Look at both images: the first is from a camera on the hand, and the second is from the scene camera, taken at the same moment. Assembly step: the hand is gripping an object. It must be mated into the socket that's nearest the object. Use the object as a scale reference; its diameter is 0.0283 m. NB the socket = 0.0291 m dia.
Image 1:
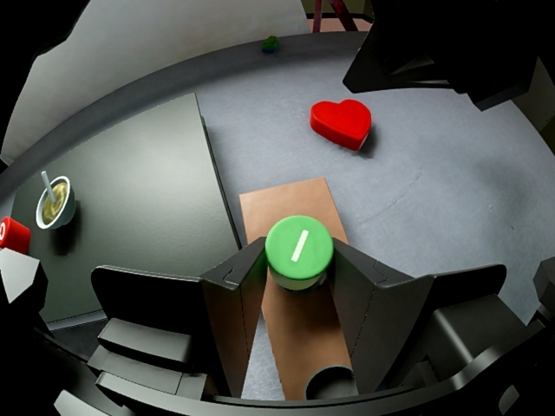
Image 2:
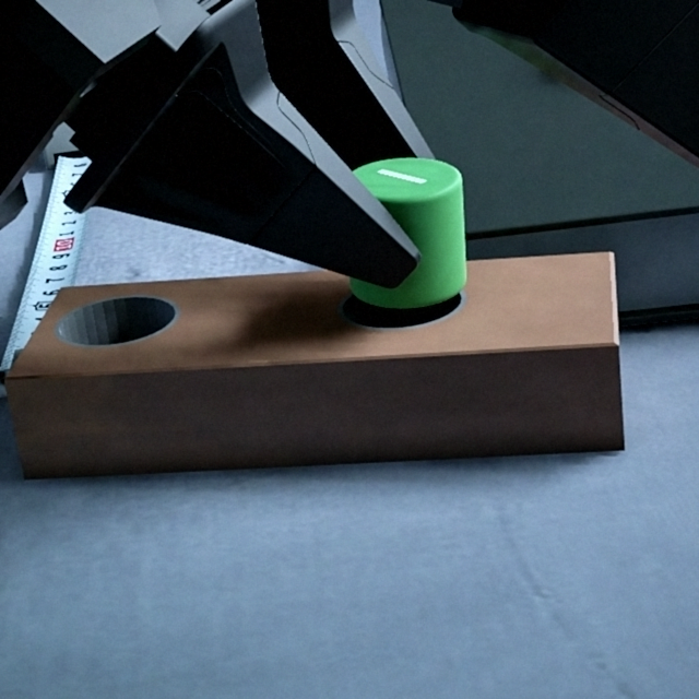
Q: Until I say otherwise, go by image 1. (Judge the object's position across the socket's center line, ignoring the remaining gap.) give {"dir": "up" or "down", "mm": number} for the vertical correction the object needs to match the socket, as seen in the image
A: {"dir": "down", "mm": 1}
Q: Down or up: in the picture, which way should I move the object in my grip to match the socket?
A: down
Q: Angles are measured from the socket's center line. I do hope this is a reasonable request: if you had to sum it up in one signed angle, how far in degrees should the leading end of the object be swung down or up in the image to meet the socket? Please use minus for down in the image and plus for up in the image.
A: +3°
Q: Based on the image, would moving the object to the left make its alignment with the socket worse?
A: Yes
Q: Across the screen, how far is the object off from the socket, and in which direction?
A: 3 mm to the left
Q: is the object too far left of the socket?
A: yes
